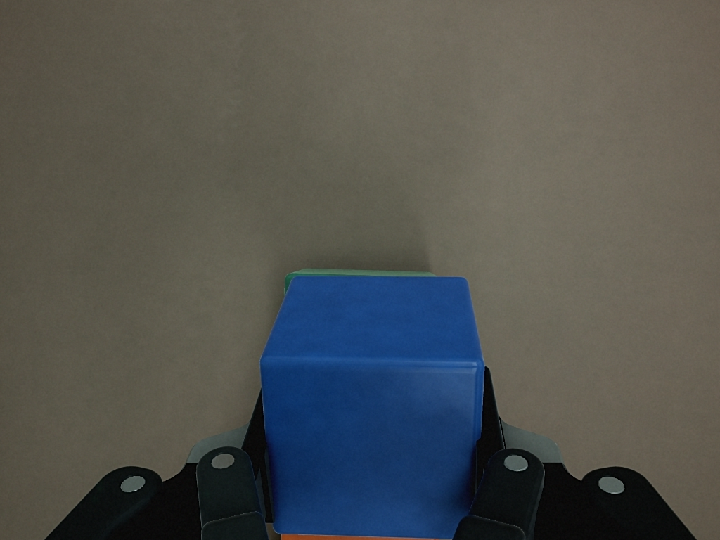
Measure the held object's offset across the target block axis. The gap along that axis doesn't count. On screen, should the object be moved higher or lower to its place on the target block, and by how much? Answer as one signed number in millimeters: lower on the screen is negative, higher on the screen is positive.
-3 mm

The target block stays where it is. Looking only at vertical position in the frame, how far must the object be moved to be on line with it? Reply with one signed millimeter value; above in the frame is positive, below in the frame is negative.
-3 mm

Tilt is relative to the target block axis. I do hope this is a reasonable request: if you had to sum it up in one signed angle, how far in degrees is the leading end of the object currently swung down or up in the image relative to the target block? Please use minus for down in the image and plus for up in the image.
+19.8°

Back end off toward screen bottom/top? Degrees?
Toward screen bottom, 19.8°

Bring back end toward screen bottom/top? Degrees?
Toward screen top, 19.8°

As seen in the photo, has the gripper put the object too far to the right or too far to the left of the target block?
It has put it too far to the right.

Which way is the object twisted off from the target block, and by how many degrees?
Counterclockwise, 1.6°

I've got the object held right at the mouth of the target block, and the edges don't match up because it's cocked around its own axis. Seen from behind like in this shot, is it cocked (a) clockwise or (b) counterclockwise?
b

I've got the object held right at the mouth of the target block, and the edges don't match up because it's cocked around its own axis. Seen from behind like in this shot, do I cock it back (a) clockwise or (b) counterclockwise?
a

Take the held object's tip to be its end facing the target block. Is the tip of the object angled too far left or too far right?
Too far right

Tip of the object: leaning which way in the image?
Right

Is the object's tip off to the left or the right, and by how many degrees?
The right, 2.1°
